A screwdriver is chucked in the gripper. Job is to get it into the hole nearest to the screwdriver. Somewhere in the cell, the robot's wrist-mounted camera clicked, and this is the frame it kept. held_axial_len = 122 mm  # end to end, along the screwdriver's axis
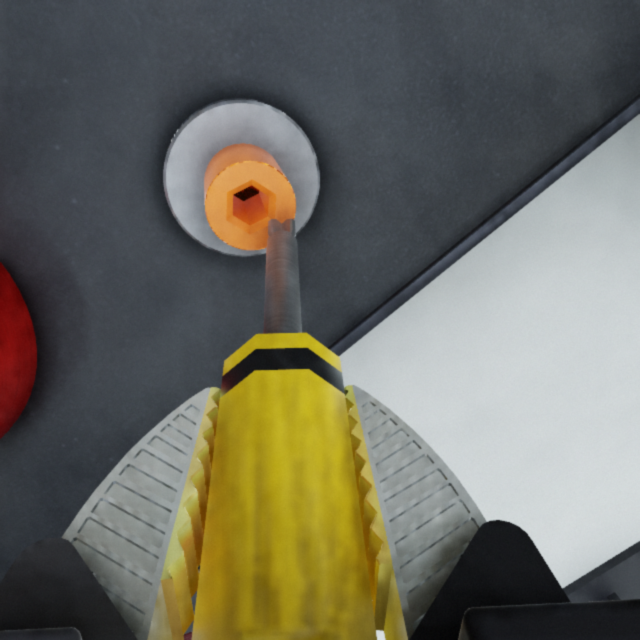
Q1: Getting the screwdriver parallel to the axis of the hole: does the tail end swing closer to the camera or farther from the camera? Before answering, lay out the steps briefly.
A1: Leading end at [281, 227]
50 mm back along its center line: [282, 330]
If it were straight, that would be at [311, 293]
The difference has a component of 26.9 px farther from the camera
At about 3.82 px/mm, that's 26.9 / 3.82 = 7.0 mm
Its tail end leans asin(7.0 / 50) = 8° that way, so its leading end points closer to the camera
Final answer: closer
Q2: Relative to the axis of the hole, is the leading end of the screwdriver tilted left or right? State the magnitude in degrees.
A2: right, 11 deg
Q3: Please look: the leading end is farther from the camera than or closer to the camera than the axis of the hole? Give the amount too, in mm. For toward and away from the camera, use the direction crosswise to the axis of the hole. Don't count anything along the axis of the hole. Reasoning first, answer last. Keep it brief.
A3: Leading end at [281, 227], hole at [251, 207]
Gap along the axis ≈ 4.2 mm
Pushed straight in, it lands at [280, 223]
Its miss has a component of 24.9 px farther from the camera
Scale that way ≈ 3.14 px/mm
Offset = 24.9 / 3.14 = 7.9 mm
Final answer: farther, 7.9 mm
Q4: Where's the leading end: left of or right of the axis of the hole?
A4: right
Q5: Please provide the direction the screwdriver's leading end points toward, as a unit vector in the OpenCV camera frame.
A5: [-0.06, -0.62, 0.78]
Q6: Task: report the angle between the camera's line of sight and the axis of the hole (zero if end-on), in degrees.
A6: 16 deg
